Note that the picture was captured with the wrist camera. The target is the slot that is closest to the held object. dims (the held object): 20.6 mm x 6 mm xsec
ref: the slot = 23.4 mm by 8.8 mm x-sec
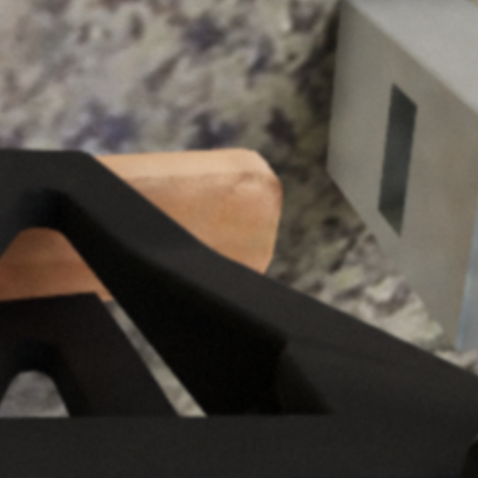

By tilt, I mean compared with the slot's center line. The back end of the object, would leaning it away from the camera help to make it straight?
Yes
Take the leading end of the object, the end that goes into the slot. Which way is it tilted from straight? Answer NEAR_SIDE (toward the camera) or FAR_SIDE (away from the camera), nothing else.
FAR_SIDE
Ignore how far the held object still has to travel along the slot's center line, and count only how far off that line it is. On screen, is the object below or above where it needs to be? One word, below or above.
below
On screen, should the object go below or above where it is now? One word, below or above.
above
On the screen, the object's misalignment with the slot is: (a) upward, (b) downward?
(b) downward
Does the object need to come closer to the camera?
No.
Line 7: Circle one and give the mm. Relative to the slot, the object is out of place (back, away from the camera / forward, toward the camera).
Forward, toward the camera, 3 mm
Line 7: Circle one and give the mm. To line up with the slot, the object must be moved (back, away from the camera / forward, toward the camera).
Back, away from the camera, 3 mm
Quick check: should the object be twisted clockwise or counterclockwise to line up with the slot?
counterclockwise
